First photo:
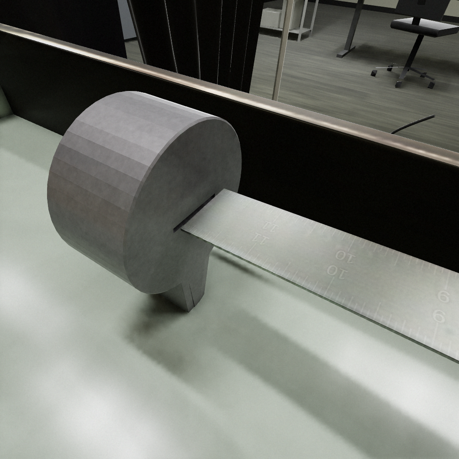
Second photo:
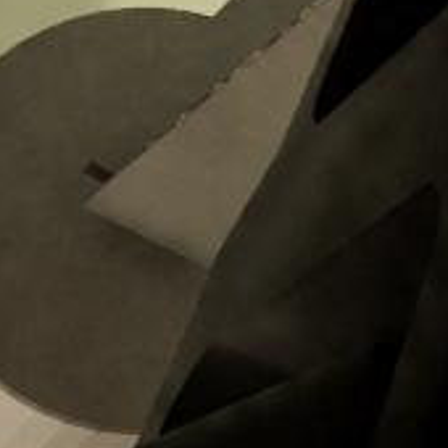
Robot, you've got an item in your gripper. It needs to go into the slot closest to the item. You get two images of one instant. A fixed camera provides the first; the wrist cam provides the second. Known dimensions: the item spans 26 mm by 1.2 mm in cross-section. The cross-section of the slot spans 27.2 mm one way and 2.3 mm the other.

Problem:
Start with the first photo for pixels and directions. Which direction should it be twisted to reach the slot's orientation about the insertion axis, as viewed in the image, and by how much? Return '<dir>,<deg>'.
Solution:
clockwise,6
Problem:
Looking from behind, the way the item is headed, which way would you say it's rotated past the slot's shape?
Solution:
Counterclockwise.
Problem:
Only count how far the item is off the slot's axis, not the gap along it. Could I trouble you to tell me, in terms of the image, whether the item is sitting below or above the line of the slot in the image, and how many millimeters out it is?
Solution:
Above, 3 mm
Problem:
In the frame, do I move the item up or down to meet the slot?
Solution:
down
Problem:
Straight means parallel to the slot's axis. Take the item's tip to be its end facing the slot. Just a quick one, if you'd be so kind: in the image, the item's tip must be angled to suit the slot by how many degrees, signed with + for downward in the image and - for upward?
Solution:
-2°
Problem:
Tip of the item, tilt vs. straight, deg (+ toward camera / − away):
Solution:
-7°
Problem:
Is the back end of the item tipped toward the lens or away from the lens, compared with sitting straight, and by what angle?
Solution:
Toward the lens, 7°
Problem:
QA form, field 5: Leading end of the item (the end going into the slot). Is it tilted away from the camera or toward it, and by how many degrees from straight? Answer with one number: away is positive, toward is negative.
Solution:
7°
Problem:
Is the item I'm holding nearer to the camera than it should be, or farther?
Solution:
It's nearer than it should be.
